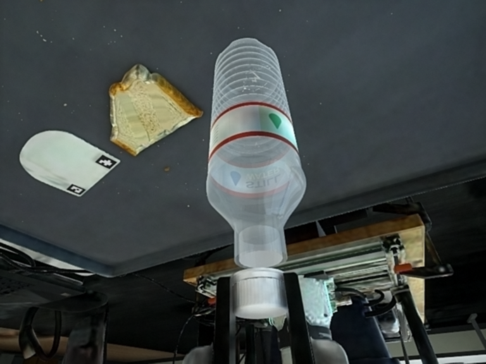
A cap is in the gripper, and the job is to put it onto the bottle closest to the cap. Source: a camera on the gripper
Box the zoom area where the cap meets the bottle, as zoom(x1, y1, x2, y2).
zoom(200, 240, 300, 340)
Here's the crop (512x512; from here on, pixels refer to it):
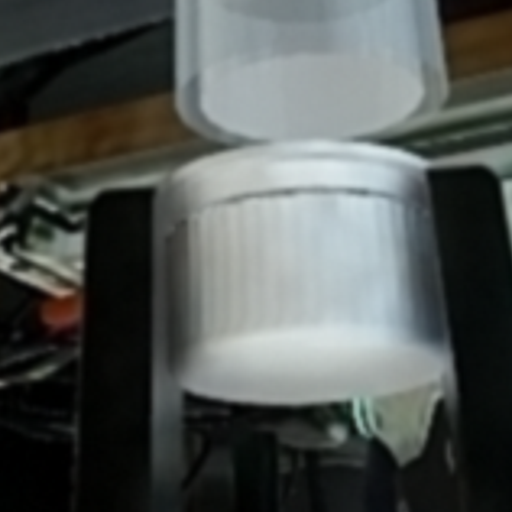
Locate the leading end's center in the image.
(298, 187)
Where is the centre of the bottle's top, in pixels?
(311, 101)
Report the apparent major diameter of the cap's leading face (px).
287 px
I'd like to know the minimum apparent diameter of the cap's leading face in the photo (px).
96 px
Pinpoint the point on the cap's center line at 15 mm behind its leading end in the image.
(310, 358)
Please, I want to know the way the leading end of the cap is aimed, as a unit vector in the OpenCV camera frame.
[-0.03, -0.79, 0.61]
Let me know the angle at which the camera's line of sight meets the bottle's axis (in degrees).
67 degrees
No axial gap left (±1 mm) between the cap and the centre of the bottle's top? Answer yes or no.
no
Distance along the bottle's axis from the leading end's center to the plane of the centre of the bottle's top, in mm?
8.4 mm
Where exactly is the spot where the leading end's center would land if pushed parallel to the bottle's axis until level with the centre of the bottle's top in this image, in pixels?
(293, 102)
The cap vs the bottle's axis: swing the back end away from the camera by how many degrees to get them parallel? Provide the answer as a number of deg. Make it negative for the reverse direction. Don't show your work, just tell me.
-1
